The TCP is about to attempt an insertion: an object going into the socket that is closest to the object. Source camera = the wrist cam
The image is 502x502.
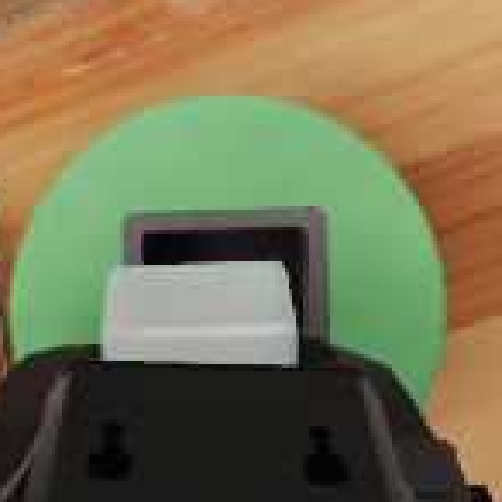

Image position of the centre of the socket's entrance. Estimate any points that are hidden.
(226, 312)

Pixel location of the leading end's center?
(199, 340)

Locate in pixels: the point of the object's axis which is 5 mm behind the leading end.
(199, 355)

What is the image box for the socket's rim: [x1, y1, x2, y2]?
[140, 225, 312, 397]

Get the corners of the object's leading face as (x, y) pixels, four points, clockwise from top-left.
(107, 263), (285, 256), (286, 413), (118, 419)

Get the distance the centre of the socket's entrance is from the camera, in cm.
20.4 cm

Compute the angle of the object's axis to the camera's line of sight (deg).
25

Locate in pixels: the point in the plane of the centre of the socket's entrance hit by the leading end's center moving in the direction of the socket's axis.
(198, 335)

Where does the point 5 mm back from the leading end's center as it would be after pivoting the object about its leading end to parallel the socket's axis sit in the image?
(199, 342)

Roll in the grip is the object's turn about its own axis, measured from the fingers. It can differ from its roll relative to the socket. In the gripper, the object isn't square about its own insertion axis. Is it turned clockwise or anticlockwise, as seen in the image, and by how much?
anticlockwise, 4°

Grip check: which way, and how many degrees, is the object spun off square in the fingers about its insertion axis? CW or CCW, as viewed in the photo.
CCW 4°

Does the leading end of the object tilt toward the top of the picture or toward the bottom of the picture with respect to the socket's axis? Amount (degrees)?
22° up

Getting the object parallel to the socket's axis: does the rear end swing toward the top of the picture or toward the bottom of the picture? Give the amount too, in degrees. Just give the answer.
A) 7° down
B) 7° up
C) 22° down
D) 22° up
D

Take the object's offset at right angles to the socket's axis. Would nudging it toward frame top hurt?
No

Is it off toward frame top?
No

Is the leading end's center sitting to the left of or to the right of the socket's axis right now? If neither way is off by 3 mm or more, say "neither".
Left

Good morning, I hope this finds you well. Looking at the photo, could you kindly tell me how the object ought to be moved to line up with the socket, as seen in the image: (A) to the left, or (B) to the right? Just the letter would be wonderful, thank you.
B

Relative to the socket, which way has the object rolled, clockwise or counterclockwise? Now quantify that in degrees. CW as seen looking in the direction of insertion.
1° counterclockwise

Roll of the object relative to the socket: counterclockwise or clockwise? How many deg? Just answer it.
1° counterclockwise
